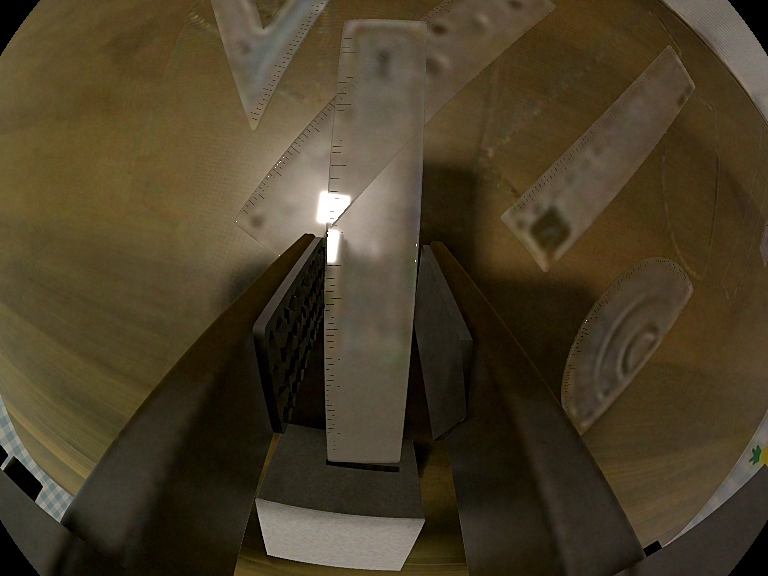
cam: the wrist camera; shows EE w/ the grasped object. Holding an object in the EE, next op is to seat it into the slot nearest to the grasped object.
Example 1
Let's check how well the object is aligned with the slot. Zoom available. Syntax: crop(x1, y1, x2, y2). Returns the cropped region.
crop(230, 180, 590, 540)
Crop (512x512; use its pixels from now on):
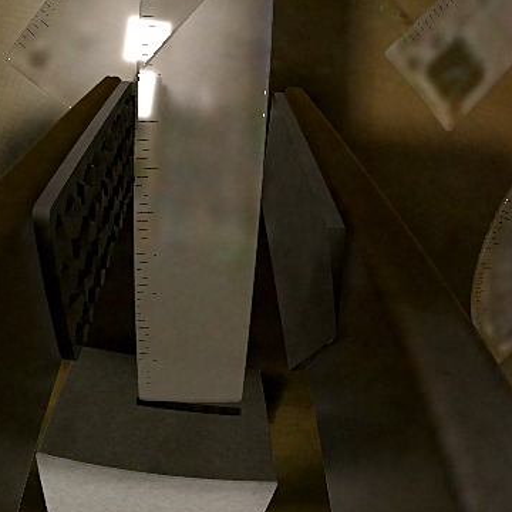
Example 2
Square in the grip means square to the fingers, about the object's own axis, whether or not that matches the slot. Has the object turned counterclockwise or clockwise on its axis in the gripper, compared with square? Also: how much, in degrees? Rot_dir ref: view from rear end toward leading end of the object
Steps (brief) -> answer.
Across its leading end, its midline runs from (141, 398) to (238, 402)
Square in the fingers, that would run from (141, 398) to (238, 402)
So it's rolled about 0°
=> 0°
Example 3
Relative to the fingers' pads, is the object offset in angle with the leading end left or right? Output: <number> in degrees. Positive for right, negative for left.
+1
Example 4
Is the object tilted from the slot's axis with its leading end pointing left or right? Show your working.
Leading end at (189, 401)
50 mm back along its center line: (195, 234)
If it were straight, that would be at (217, 242)
The difference has a component of 23.8 px left
At about 4.54 px/mm, that's 23.8 / 4.54 = 5.2 mm
Its rear end leans asin(5.2 / 50) = 6° that way, so its leading end points right
=> right
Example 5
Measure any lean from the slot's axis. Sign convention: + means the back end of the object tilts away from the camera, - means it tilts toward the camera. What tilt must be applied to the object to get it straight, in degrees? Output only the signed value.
-3
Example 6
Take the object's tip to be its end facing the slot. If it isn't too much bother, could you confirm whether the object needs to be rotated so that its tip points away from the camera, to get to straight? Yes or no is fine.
Yes
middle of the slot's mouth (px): (189, 407)
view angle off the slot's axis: 43°
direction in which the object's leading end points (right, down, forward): [-0.05, 0.98, 0.18]
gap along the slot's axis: 2.9 mm
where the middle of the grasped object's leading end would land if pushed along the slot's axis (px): (188, 408)
